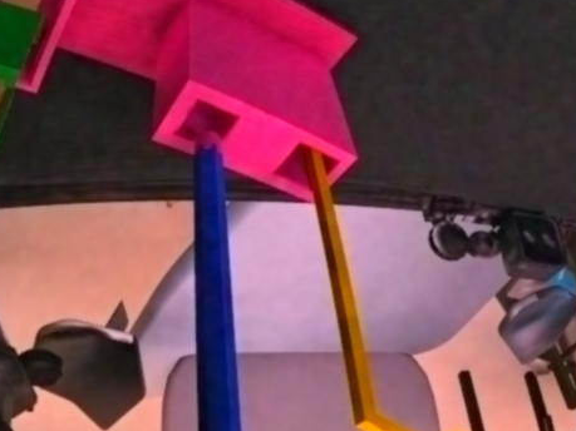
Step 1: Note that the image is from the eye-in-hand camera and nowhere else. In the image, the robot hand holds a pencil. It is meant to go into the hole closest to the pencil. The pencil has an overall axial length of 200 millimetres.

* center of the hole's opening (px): (206, 125)
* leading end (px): (207, 139)
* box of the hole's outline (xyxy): [173, 99, 239, 149]
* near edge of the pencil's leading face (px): (207, 129)
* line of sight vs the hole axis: 36 deg
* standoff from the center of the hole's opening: 8 mm
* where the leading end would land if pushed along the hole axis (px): (207, 128)

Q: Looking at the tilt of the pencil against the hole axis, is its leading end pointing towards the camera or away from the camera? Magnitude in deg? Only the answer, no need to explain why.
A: away, 4 deg

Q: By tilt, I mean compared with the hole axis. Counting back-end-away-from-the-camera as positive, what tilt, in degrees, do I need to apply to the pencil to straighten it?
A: 4 degrees
